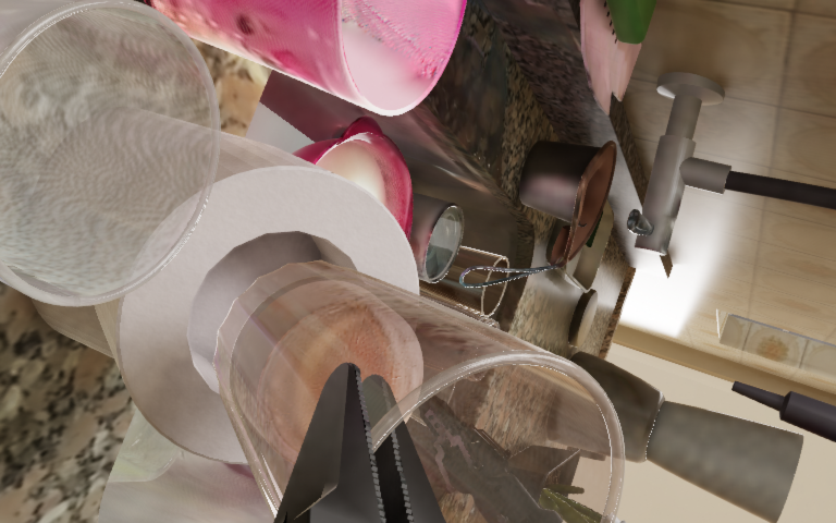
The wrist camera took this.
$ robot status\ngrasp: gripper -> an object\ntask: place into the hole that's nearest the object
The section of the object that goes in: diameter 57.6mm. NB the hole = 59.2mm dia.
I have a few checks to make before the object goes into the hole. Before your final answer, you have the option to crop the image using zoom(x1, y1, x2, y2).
zoom(80, 23, 580, 523)
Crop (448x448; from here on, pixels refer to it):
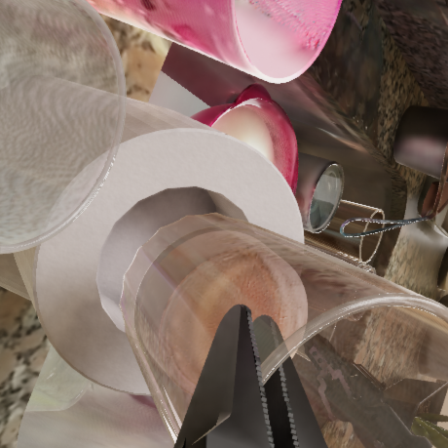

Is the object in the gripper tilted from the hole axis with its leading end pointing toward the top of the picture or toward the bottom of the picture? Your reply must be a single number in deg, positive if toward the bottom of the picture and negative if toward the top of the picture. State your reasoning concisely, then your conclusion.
Leading end at (198, 289)
50 mm back along its center line: (270, 358)
If it were straight, that would be at (268, 360)
The difference has a component of 1.5 px toward the top of the picture
At about 3.58 px/mm, that's 1.5 / 3.58 = 0.4 mm
Its back end leans asin(0.4 / 50) = 0° that way
Final answer: 0

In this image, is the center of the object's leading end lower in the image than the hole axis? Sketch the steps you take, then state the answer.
Leading end at (198, 289), hole at (181, 268)
Gap along the axis ≈ 30.6 mm
Pushed straight in, it lands at (167, 257)
Its miss has a component of 12.7 px toward the top of the picture
Scale that way ≈ 2.69 px/mm
Offset = 12.7 / 2.69 = 4.7 mm
Final answer: No

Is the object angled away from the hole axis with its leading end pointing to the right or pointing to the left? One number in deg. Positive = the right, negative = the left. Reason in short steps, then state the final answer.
Leading end at (198, 289)
50 mm back along its center line: (270, 358)
If it were straight, that would be at (268, 360)
The difference has a component of 2.4 px to the right
At about 3.74 px/mm, that's 2.4 / 3.74 = 0.6 mm
Its back end leans asin(0.6 / 50) = 1° that way, so its leading end points to the left
Final answer: -1
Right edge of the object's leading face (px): (271, 274)
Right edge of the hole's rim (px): (258, 253)
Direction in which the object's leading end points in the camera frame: [-0.48, -0.26, 0.84]
